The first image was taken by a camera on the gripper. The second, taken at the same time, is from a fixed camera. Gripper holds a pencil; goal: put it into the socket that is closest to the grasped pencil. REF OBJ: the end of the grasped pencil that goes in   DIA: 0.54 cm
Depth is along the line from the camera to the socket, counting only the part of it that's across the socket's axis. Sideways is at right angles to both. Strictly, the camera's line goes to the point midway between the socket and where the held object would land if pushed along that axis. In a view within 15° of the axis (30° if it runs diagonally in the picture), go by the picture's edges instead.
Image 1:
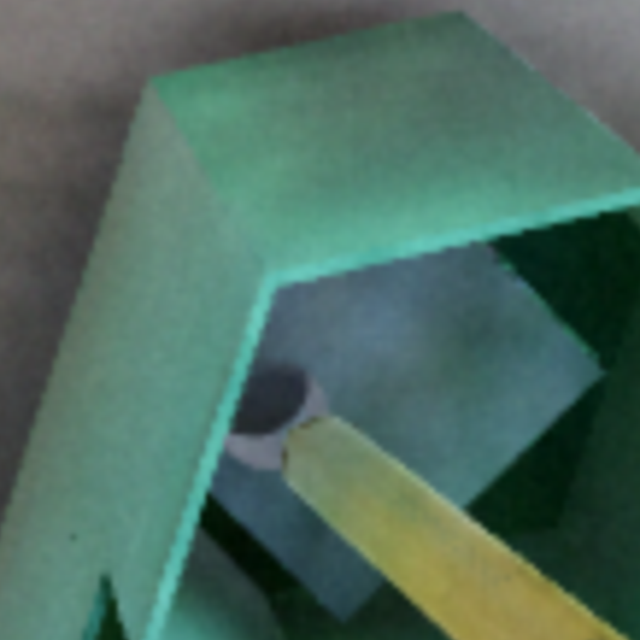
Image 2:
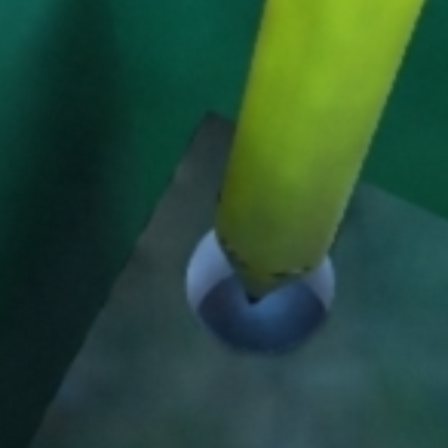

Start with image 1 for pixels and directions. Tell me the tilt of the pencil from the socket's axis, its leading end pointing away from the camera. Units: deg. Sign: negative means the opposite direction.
3.0
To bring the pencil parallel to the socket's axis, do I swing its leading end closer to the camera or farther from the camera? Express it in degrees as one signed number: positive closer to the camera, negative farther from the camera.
3.0
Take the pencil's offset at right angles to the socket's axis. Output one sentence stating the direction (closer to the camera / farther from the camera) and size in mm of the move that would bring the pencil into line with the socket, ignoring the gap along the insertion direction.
Move it 1.5 mm closer to the camera.
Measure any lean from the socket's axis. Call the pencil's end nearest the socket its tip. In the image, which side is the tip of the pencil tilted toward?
Left
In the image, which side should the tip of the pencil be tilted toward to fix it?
Right
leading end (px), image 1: [289, 429]
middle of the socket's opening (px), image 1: [272, 415]
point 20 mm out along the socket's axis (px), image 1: [304, 473]
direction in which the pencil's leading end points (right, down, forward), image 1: [-0.21, -0.10, 0.97]
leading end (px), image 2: [252, 300]
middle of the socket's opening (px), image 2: [260, 282]
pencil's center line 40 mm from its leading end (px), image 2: [321, 73]
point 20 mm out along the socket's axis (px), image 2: [258, 176]
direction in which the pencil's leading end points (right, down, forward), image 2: [-0.10, 0.27, 0.96]
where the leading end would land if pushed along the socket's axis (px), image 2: [252, 305]
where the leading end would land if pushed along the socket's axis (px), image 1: [287, 425]
